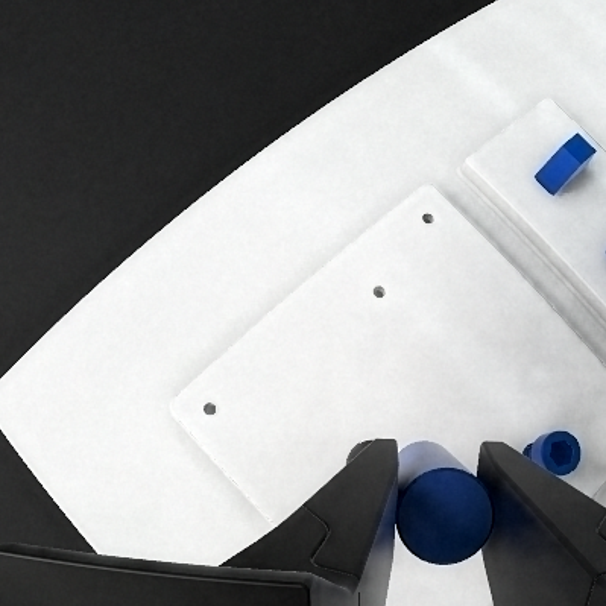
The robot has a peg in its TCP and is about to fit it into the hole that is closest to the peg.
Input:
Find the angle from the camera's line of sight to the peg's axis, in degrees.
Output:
9

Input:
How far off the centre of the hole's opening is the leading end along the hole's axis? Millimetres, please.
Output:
Hard to tell from nearly end-on: about 26 to 44 mm. A look from the side would help.

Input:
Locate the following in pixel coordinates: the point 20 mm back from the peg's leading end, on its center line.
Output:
(430, 487)

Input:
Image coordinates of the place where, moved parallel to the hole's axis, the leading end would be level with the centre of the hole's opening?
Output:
(402, 476)

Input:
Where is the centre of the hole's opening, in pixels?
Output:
(375, 467)

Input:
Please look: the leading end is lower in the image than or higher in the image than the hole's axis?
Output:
Lower

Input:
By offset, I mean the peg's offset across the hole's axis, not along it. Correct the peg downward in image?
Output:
No

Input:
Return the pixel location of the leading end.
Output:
(423, 474)

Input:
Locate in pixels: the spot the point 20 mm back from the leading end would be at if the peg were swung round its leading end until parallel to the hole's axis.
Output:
(443, 472)

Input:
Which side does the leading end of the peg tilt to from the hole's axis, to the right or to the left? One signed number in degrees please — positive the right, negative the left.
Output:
7

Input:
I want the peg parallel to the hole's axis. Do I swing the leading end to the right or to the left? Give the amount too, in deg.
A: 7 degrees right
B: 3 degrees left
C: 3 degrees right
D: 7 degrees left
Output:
D

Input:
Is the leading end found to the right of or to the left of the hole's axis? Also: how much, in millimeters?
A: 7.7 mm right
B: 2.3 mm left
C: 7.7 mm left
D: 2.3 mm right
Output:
A

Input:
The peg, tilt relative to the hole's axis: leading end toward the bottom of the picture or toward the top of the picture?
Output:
Up

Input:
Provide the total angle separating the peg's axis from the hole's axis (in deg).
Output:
12
